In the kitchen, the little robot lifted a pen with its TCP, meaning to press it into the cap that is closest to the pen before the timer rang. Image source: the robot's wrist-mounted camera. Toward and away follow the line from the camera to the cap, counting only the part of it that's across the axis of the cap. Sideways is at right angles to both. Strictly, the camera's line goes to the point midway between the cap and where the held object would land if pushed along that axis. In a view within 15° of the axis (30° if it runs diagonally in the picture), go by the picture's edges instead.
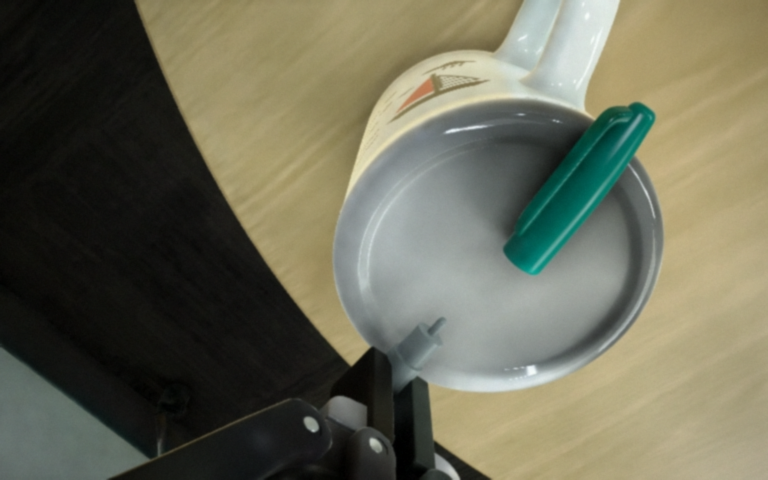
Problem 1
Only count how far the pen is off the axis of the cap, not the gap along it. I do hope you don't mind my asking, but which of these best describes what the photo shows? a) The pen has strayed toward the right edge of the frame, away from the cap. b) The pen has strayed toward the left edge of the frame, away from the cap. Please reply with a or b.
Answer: b

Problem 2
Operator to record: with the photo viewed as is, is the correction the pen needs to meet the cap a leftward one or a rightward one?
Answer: Rightward

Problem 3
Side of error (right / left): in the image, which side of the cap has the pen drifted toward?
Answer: Left

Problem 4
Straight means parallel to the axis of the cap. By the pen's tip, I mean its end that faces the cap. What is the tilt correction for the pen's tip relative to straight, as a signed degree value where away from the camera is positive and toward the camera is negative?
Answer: -11°

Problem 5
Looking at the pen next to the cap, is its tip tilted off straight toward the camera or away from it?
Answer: Its tip is tilted off away from the camera.

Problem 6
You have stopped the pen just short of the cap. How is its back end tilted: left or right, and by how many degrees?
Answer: Left, 4°

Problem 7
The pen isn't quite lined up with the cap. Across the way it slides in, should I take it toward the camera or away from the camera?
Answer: away
